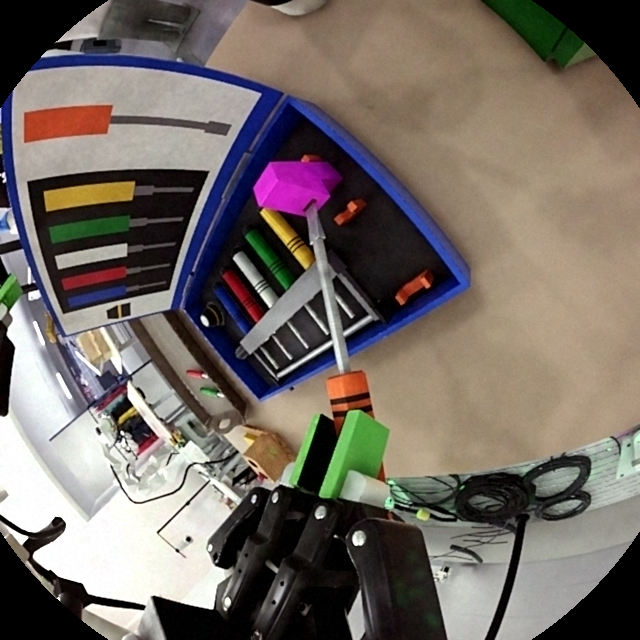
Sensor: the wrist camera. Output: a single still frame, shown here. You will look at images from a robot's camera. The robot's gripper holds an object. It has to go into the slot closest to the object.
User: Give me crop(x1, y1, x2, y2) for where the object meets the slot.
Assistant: crop(270, 170, 370, 270)
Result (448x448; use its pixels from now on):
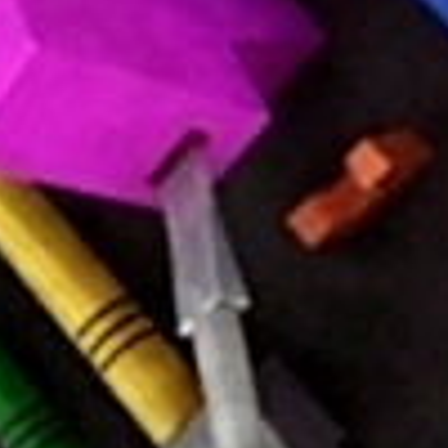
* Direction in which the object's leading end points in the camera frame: [-0.18, -0.94, 0.28]
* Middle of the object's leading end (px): (180, 168)
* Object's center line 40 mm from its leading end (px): (234, 415)
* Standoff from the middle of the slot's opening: 0.002 m
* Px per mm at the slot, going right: 7.3
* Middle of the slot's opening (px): (179, 159)
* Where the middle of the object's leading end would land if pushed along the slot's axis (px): (176, 160)
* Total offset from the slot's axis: 0.000 m
